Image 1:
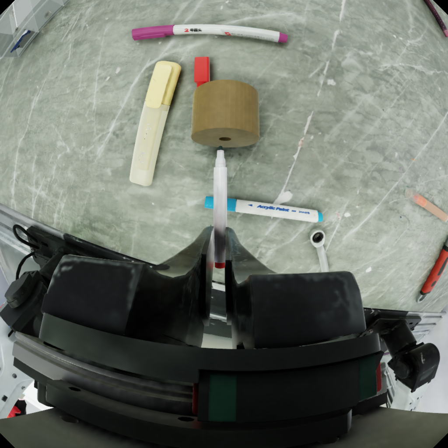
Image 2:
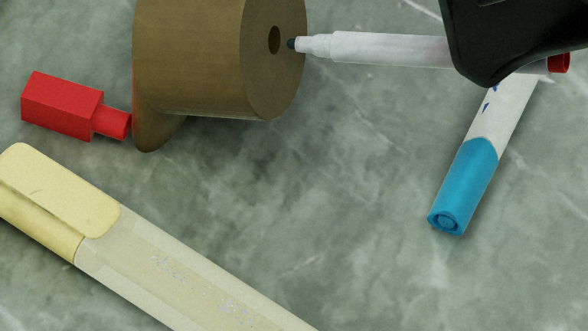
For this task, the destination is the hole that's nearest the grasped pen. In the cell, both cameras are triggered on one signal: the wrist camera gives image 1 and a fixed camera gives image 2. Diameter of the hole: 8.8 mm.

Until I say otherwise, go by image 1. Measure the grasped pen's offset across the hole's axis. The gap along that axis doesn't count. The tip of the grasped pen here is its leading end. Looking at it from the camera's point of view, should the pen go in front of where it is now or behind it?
behind

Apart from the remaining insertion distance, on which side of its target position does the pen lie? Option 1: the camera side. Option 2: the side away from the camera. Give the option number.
1

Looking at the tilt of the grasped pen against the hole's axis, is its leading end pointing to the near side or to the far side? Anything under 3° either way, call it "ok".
ok

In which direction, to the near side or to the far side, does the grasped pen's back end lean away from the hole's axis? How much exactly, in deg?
1.3° to the far side

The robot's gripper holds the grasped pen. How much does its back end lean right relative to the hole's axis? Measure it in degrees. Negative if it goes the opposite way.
1.0

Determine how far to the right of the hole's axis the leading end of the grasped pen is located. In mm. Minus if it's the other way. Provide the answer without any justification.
-3

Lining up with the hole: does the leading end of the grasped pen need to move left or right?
right
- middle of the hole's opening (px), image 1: [225, 139]
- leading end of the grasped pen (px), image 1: [220, 145]
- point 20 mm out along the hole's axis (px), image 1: [224, 166]
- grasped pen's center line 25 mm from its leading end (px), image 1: [220, 180]
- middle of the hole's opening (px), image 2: [274, 40]
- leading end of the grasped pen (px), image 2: [286, 43]
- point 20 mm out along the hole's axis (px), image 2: [334, 43]
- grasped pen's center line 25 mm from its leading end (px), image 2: [364, 47]
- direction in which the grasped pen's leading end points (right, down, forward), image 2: [-0.92, -0.07, 0.39]
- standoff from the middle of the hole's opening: 6 mm
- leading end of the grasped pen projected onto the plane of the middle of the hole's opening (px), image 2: [269, 42]
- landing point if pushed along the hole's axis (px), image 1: [220, 138]

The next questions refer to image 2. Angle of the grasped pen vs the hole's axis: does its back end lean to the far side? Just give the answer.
yes
